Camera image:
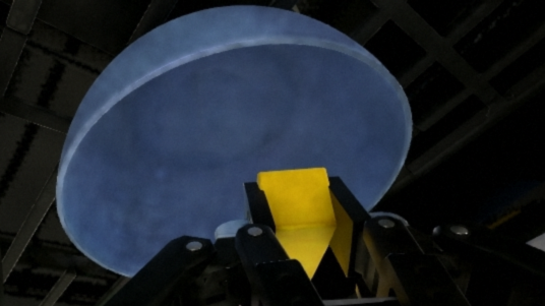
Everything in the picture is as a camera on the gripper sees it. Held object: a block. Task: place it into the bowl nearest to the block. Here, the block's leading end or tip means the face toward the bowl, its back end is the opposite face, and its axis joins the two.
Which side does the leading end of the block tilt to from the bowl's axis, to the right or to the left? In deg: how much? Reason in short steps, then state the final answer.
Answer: Leading end at (279, 219)
10 mm back along its center line: (282, 238)
If it were straight, that would be at (285, 237)
The difference has a component of 3.3 px to the left
At about 2.23 px/mm, that's 3.3 / 2.23 = 1.5 mm
Its back end leans asin(1.5 / 10) = 9° that way, so its leading end points to the right
=> 9° right
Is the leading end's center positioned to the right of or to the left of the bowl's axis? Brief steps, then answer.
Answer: Leading end at (279, 219), bowl at (239, 198)
Gap along the axis ≈ 18.4 mm
Pushed straight in, it lands at (268, 189)
Its miss has a component of 30.2 px to the right
Scale that way ≈ 2.05 px/mm
Offset = 30.2 / 2.05 = 14.7 mm
=> Right
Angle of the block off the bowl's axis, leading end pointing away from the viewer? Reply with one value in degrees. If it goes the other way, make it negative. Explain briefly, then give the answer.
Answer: If it were straight, the block would be seen about 57° from end-on
It's seen about 62° from end-on
Its back end leans 62 - 57 = 5° away from the viewer, so its leading end points toward the viewer
=> -5
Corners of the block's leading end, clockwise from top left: (257, 170), (325, 165), (294, 252), (246, 256)
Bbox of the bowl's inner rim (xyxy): [62, 41, 406, 281]
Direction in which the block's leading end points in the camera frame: [-0.07, -0.87, 0.48]
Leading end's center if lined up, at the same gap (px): (248, 228)
